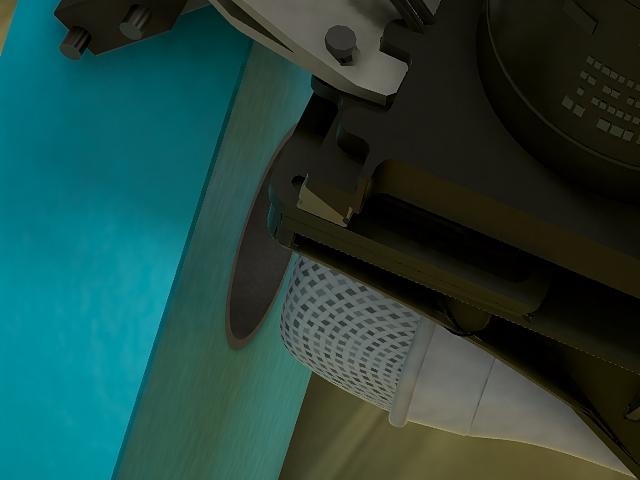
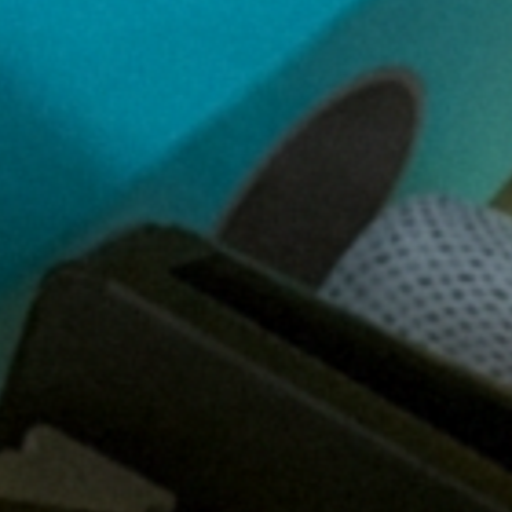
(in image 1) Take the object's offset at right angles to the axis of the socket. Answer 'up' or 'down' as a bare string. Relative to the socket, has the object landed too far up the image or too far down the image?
down

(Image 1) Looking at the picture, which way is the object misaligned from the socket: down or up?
Down

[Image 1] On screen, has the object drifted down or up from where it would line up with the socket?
Down

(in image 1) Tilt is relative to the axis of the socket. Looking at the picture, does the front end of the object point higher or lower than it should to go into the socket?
higher

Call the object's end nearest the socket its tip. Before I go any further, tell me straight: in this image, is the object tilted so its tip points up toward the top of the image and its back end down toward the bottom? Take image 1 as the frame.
Yes

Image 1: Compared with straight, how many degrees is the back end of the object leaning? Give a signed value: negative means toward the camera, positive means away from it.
+5°

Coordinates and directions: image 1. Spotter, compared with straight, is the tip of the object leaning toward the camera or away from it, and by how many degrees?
Toward the camera, 5°

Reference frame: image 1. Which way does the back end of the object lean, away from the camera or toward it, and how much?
Away from the camera, 5 degrees.

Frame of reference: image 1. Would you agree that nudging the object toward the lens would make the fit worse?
Yes
